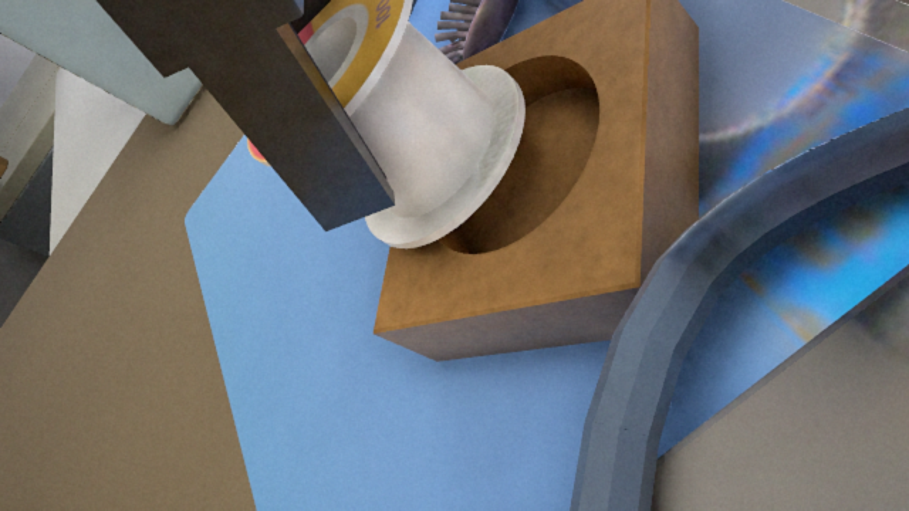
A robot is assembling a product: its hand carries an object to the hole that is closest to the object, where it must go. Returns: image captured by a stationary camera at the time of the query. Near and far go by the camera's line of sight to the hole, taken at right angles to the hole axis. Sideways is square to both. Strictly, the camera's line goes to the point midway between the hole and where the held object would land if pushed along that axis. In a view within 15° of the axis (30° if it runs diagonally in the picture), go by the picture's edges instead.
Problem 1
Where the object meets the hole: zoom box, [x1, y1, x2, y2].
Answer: [210, 0, 710, 500]
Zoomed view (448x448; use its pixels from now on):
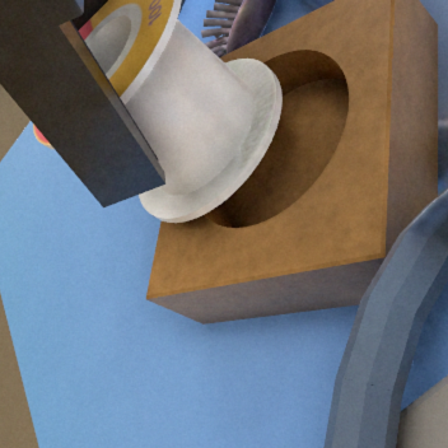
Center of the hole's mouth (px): (263, 136)
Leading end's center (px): (207, 140)
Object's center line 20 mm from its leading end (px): (154, 98)
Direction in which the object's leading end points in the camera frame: [0.66, 0.45, 0.60]
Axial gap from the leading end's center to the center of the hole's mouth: 3.3 mm
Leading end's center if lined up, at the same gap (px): (254, 130)
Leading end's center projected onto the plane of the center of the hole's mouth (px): (215, 146)

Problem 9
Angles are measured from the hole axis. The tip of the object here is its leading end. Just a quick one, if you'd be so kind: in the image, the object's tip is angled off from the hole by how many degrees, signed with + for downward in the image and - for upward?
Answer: +3°

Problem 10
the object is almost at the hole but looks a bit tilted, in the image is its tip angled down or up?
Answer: its tip is angled down.

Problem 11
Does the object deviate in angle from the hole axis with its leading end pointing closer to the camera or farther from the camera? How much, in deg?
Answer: 3 deg closer

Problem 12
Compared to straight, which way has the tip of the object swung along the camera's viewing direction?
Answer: Toward the camera

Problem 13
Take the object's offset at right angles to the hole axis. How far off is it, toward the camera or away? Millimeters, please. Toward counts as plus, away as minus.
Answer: -14.3 mm
